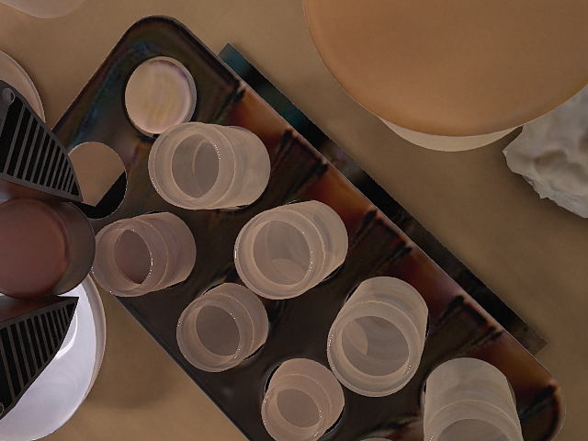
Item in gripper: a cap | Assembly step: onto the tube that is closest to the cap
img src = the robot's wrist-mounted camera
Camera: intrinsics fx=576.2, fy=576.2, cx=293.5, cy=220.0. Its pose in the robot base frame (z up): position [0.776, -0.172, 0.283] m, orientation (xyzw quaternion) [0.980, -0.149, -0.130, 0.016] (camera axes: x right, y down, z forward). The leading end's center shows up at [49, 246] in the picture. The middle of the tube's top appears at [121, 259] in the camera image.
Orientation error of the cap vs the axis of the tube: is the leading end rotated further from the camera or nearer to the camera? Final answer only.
Further
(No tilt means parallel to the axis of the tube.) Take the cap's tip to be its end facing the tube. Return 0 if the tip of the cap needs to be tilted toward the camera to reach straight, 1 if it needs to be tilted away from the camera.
0
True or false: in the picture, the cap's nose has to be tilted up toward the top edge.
True
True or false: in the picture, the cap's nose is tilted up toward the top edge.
False
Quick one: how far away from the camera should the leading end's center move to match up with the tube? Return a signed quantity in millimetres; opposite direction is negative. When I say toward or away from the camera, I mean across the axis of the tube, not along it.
-11
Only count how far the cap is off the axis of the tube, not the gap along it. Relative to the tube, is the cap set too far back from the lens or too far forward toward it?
Too far back from the lens, 11 mm.
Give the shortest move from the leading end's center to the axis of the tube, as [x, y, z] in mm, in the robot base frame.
[10.0, -10.0, 0.0]
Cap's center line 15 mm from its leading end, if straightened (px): [15, 252]
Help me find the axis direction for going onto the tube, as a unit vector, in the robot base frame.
[0.00, 0.00, -1.00]
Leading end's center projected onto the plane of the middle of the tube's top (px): [88, 240]
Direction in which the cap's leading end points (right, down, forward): [0.12, 0.02, 0.99]
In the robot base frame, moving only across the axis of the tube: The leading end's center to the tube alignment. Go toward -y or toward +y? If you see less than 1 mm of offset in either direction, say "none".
-y
